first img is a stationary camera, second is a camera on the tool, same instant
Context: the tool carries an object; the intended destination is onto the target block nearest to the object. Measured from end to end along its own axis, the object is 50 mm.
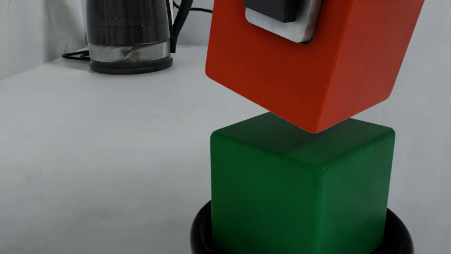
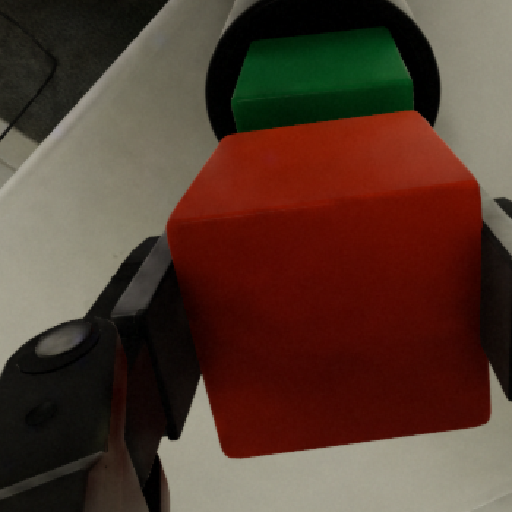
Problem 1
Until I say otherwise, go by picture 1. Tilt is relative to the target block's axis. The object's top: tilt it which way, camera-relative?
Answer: Away from the camera.

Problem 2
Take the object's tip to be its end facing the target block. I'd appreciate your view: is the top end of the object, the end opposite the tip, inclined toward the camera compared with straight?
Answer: Yes

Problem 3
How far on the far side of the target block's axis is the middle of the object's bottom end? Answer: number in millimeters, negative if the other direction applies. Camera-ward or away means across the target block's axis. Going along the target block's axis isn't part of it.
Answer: +2.1

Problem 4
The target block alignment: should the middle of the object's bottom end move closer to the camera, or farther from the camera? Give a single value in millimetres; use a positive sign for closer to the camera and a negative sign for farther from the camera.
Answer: +2.1

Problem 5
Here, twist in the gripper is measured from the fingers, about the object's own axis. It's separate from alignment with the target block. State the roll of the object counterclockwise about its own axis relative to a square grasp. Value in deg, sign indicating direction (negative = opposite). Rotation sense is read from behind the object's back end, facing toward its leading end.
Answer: +1

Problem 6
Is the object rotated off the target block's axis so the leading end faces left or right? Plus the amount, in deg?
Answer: 11° left

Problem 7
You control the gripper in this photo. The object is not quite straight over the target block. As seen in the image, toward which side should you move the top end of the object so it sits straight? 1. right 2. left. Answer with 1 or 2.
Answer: 2
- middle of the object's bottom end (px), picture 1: [297, 87]
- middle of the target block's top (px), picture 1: [303, 129]
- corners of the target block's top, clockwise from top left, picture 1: [207, 130], [290, 102], [398, 127], [321, 168]
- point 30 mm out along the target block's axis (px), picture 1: [306, 47]
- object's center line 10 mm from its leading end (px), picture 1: [304, 62]
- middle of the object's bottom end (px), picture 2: [333, 208]
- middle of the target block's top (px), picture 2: [330, 166]
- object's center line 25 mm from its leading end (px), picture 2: [336, 257]
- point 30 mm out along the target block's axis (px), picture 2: [335, 237]
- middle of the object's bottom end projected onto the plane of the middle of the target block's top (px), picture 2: [331, 175]
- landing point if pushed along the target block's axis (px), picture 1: [296, 127]

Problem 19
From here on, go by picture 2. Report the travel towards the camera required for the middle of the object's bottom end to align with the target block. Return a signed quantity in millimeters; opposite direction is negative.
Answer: +3.2

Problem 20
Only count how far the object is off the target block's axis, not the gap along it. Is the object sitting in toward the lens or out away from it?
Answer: out
